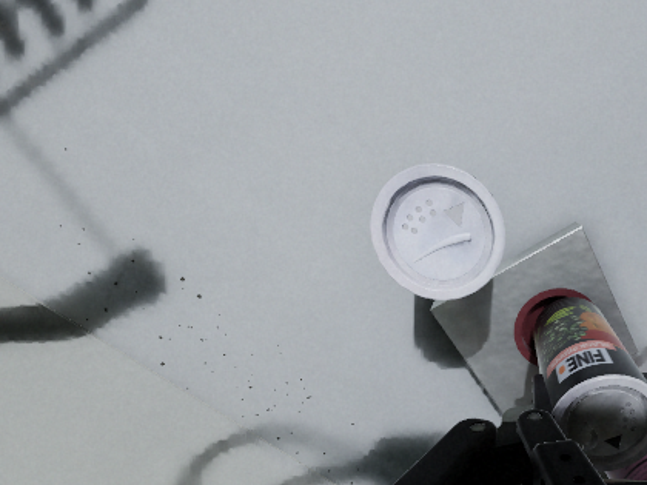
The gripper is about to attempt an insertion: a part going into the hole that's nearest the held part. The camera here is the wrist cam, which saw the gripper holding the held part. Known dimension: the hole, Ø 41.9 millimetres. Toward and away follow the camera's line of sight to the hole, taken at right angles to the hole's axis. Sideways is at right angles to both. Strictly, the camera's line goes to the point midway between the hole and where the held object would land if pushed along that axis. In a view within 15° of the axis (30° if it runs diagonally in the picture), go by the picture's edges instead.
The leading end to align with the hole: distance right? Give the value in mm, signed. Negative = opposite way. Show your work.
Leading end at (569,331), hole at (557,331)
Gap along the axis ≈ 2.6 mm
Pushed straight in, it lands at (568,330)
Its miss has a component of 10.4 px right
Scale that way ≈ 1.75 px/mm
Offset = 10.4 / 1.75 = 5.9 mm
Final answer: -5.9
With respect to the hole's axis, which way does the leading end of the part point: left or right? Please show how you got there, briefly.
Leading end at (569,331)
50 mm back along its center line: (586,376)
If it were straight, that would be at (590,374)
The difference has a component of 3.6 px left
At about 2.25 px/mm, that's 3.6 / 2.25 = 1.6 mm
Its tail end leans asin(1.6 / 50) = 2° that way, so its leading end points right
Final answer: right
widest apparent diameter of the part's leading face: 73 px
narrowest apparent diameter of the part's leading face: 65 px
